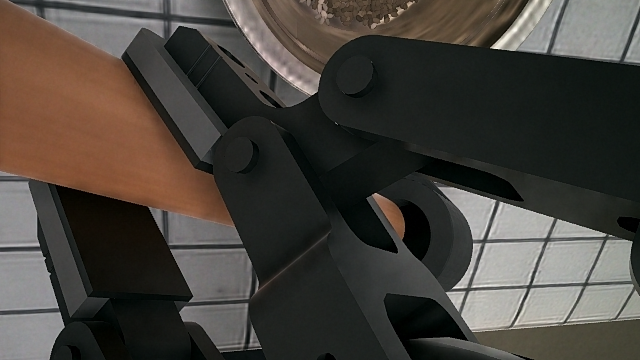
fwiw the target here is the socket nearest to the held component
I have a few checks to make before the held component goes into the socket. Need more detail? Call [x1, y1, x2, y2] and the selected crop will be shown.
[320, 150, 500, 330]
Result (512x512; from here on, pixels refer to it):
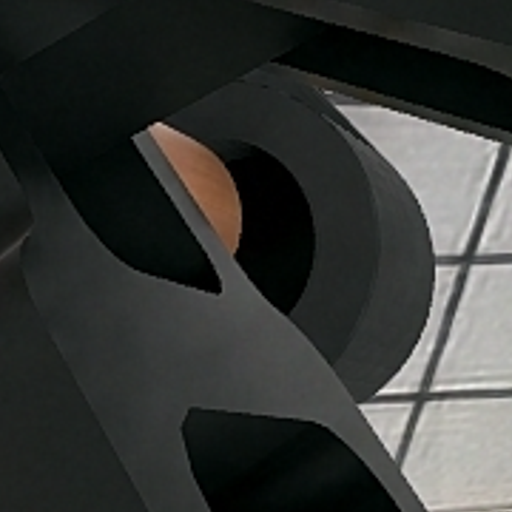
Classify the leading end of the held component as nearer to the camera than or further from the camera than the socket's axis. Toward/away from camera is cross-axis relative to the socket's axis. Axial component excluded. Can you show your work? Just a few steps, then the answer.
Leading end at x=161, y=224, socket at x=209, y=243
Gap along the axis ≈ 0.6 mm
Pushed straight in, it lands at x=162, y=224
Its miss has a component of 50.5 px further from the camera
Scale that way ≈ 6.32 px/mm
Offset = 50.5 / 6.32 = 8.0 mm
Answer: further
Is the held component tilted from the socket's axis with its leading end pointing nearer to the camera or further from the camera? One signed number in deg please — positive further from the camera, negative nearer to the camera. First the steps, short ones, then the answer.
If it were straight, the held component would be seen about 26° from end-on
It's seen about 26° from end-on
Its back end leans 26 - 26 = 0°
Answer: 0
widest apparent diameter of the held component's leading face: 177 px
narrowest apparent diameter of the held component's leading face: 159 px
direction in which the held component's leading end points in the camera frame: [0.52, 0.24, 0.82]
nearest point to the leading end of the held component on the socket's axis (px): x=208, y=242
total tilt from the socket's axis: 0°
